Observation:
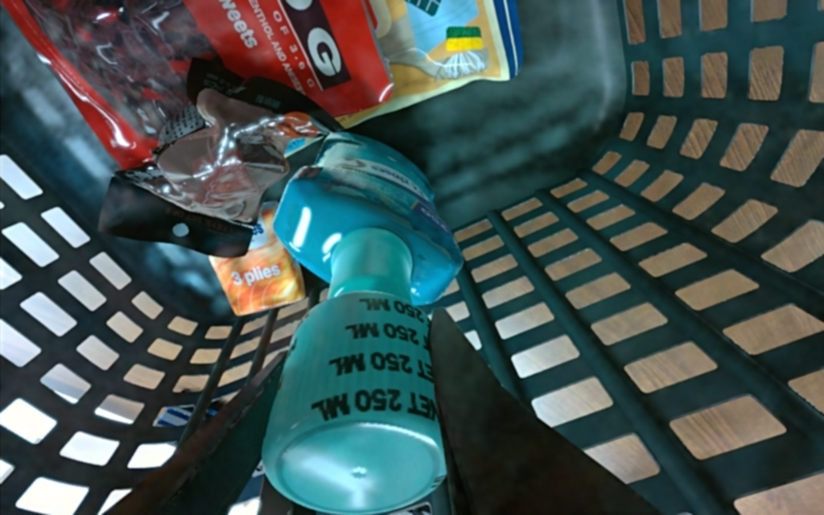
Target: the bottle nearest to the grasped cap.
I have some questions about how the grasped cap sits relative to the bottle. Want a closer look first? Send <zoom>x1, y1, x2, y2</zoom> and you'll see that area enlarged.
<zoom>210, 185, 540, 515</zoom>
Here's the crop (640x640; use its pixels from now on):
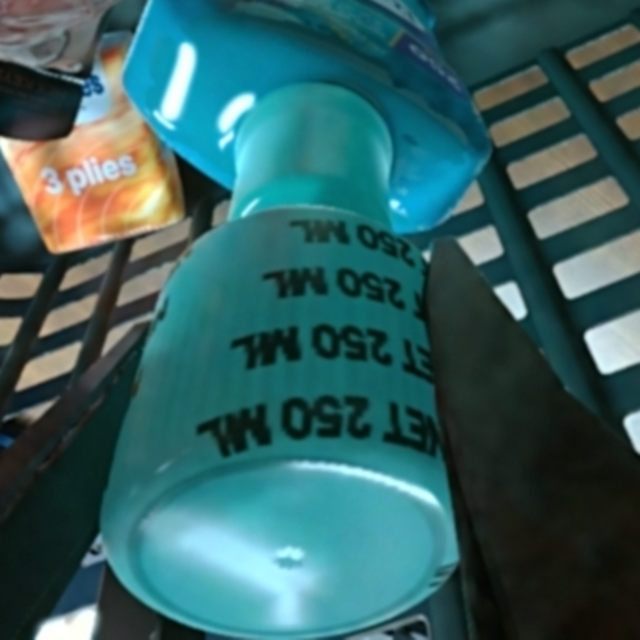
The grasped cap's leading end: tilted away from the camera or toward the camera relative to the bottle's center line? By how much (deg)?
Toward, 2°
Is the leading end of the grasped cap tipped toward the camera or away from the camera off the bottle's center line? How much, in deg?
Toward, 2°
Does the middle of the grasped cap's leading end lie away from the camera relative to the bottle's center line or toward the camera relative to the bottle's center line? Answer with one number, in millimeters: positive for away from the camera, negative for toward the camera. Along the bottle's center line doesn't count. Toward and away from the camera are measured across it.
-2.6
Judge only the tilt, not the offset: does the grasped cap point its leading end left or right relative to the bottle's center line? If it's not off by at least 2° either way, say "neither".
neither
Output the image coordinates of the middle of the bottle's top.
(310, 253)
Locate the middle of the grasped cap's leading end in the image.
(305, 312)
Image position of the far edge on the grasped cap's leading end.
(301, 406)
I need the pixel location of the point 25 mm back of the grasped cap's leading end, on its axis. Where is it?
(292, 518)
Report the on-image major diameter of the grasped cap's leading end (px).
280 px
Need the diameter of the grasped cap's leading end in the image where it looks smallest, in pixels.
207 px
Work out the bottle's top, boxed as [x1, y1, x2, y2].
[223, 180, 395, 319]
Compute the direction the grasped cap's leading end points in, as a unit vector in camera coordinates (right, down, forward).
[-0.06, -0.49, 0.87]
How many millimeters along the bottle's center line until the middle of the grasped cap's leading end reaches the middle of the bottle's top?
15.1 mm
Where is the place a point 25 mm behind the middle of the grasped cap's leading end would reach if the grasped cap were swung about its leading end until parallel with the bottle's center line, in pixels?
(296, 511)
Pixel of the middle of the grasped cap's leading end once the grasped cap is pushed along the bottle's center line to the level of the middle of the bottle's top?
(309, 238)
